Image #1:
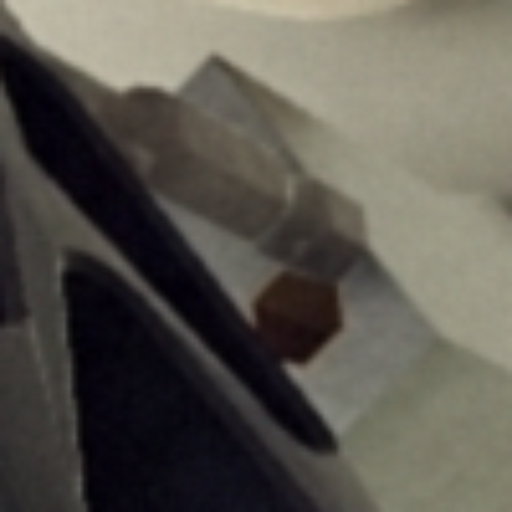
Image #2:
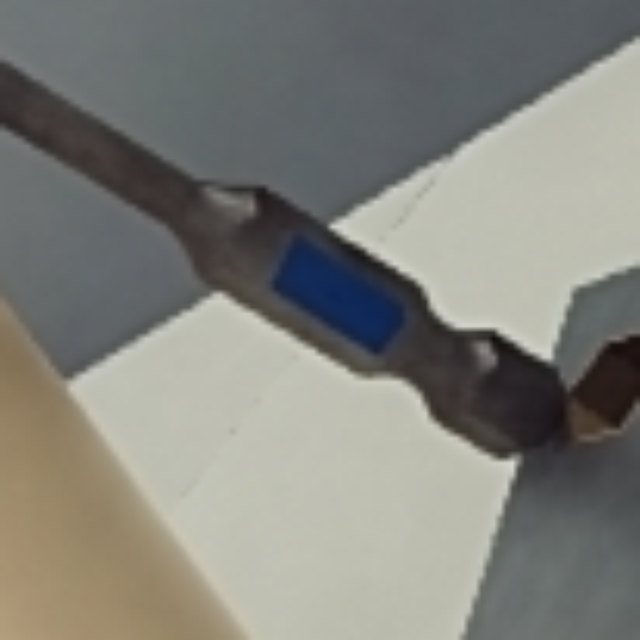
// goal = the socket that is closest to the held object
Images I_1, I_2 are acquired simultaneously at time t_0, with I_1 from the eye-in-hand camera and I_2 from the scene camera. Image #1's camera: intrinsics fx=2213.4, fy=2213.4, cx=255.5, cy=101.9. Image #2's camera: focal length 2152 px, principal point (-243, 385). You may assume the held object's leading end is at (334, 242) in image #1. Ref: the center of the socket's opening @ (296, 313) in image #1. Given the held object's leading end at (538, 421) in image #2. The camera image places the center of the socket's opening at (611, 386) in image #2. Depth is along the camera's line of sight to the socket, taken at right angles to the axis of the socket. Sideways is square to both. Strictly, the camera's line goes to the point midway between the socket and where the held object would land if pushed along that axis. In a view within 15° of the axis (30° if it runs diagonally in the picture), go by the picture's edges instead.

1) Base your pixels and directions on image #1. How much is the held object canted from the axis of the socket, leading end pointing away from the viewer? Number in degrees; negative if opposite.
0
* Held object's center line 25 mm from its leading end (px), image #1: (139, 134)
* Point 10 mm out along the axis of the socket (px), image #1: (222, 278)
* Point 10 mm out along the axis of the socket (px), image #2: (488, 308)
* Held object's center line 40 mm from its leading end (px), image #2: (32, 111)
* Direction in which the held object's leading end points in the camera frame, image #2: [0.85, 0.48, 0.21]
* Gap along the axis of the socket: 0.5 mm
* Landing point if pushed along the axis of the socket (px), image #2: (543, 425)
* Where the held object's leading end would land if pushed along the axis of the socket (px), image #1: (338, 244)
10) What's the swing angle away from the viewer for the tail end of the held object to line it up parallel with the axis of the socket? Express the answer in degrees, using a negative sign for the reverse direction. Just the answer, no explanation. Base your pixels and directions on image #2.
0
